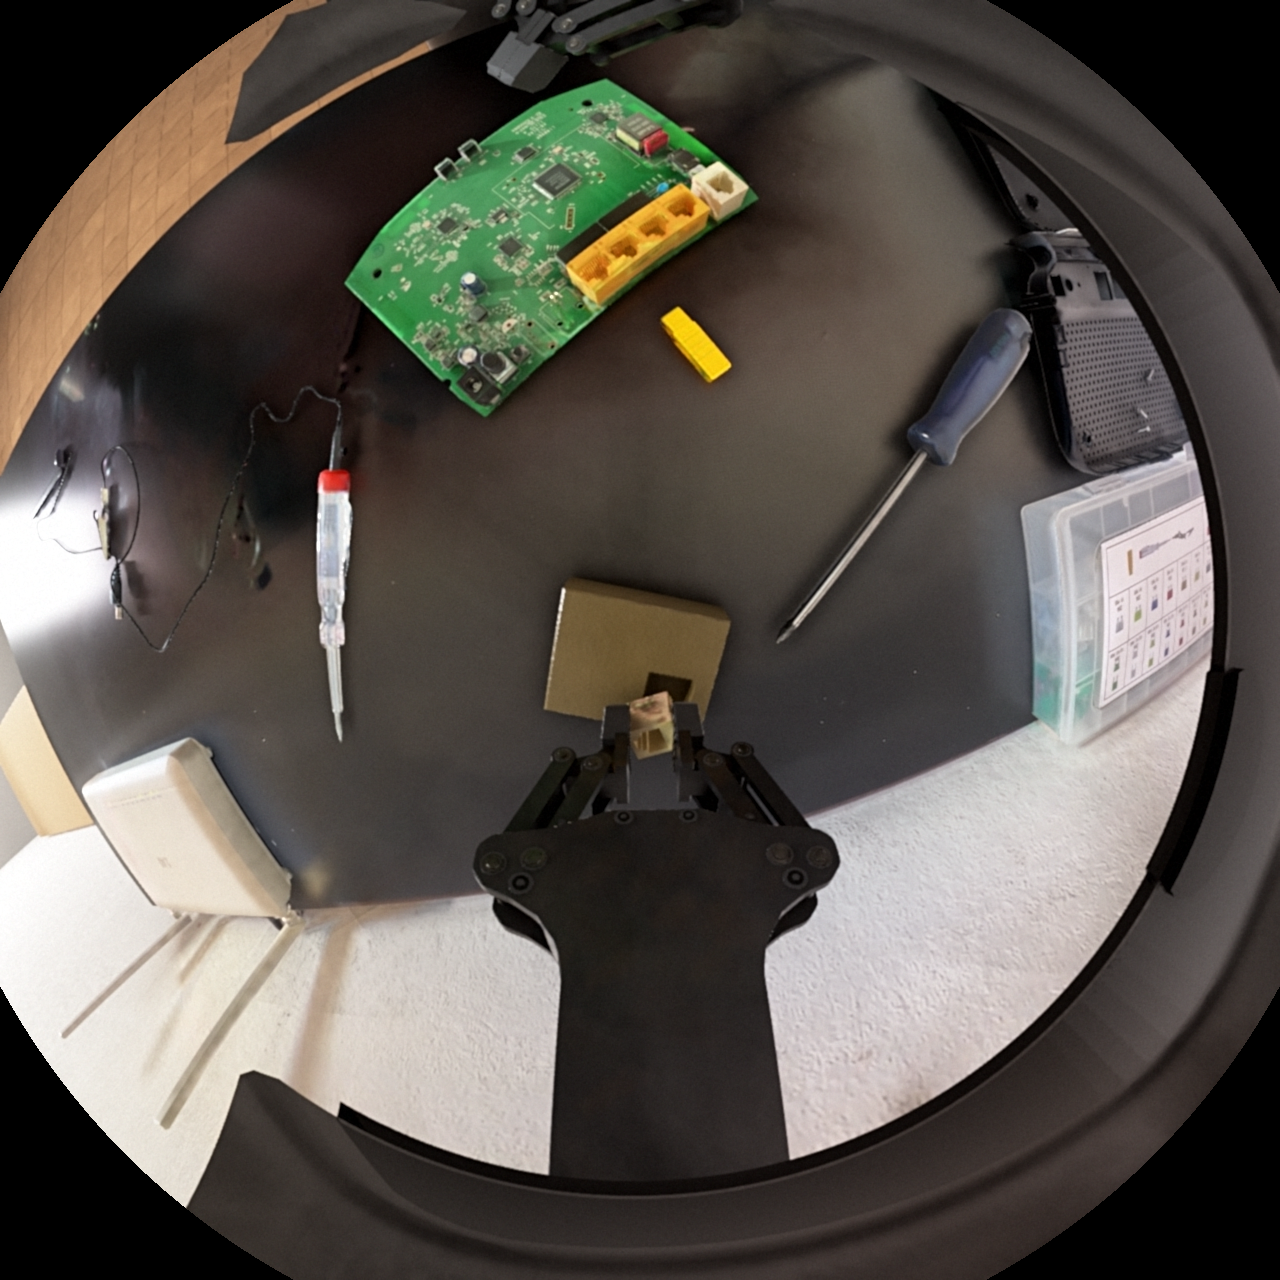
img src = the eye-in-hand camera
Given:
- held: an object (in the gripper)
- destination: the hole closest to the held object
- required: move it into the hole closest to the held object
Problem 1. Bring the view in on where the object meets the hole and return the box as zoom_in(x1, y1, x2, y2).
zoom_in(570, 660, 710, 800)
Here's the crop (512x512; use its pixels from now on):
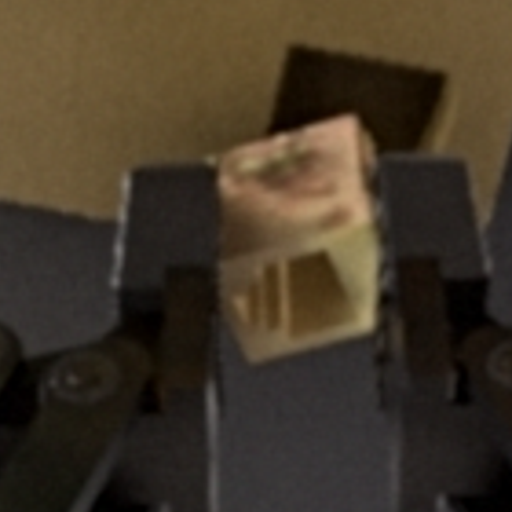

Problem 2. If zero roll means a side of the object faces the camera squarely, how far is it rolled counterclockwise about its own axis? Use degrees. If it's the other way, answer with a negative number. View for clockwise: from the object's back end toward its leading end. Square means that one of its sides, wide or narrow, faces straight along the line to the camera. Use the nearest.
+16.5

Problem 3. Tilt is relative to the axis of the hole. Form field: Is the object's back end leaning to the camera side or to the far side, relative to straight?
The back end leans 13.0° to the far side.

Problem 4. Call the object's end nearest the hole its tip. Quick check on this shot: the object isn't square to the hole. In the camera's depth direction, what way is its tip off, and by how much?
Toward the camera, 13.0°

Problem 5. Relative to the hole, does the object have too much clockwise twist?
No.

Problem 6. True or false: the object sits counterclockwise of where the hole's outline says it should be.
True.

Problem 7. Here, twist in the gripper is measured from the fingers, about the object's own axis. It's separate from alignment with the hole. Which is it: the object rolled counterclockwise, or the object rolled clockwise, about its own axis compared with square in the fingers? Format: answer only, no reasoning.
counterclockwise

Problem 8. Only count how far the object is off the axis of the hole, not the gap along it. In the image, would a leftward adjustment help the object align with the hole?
No

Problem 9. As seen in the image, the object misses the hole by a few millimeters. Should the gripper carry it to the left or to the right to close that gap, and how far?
To the right, 6.6 mm

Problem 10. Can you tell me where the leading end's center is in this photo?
(302, 185)

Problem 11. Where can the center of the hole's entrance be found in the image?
(361, 123)

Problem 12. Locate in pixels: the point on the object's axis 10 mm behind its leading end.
(306, 253)

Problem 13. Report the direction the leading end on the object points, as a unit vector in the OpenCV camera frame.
[-0.02, -0.52, 0.85]

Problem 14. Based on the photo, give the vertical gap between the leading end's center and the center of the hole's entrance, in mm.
13.1

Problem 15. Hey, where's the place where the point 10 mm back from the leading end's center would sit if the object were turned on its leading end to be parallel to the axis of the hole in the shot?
(305, 233)

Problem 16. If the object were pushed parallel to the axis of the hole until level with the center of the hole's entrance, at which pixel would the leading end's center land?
(299, 130)
